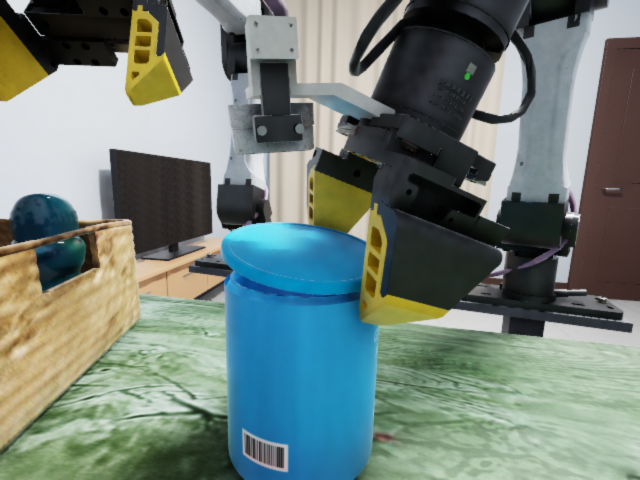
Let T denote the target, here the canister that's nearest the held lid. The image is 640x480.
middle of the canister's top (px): (304, 272)
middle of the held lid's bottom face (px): (305, 254)
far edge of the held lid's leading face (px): (306, 230)
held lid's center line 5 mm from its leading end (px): (306, 247)
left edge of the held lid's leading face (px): (223, 244)
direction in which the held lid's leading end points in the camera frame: [-0.14, 0.94, 0.32]
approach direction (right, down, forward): [-0.02, 0.99, 0.17]
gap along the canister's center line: 11.6 mm
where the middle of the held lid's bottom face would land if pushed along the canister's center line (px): (304, 272)

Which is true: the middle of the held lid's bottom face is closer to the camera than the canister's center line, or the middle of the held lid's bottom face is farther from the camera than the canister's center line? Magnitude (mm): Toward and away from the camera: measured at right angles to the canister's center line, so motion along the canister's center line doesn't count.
Hard to tell from this view: probably between 7.0 mm closer and 3.0 mm farther. A closer look or another angle would help.

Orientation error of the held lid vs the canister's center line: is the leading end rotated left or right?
left

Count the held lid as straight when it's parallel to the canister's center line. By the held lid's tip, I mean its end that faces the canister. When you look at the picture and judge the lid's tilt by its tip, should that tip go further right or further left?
The tip should go further right.

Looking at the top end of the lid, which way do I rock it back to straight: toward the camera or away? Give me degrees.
Away from the camera, 9.6°
